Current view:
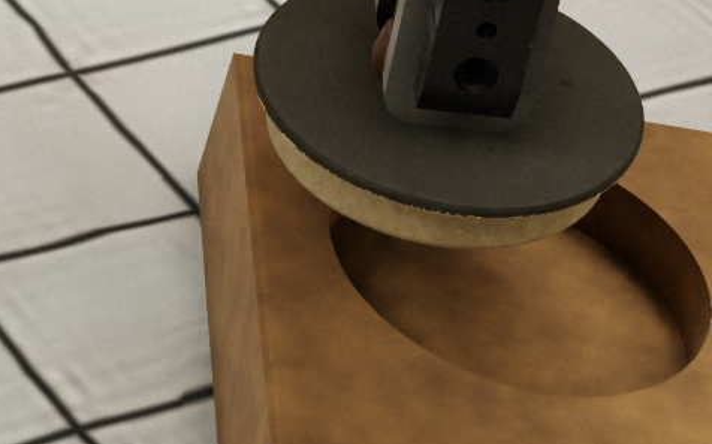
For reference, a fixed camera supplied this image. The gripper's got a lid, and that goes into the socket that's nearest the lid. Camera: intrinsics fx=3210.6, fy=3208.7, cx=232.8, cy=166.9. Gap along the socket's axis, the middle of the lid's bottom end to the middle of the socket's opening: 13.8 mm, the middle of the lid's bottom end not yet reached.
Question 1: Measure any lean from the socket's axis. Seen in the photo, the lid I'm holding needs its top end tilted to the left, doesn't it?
No

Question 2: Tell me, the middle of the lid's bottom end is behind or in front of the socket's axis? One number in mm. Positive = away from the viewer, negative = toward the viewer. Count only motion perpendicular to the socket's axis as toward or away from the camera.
+2

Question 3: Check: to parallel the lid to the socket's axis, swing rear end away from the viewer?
Yes
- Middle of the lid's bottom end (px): (436, 141)
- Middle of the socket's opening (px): (521, 259)
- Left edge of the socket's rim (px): (334, 190)
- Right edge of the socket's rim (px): (709, 329)
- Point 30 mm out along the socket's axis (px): (580, 108)
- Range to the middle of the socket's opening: 49.8 cm
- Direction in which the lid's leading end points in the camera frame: [-0.15, 0.78, 0.61]
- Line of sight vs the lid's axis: 54°
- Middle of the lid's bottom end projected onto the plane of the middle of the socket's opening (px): (411, 210)
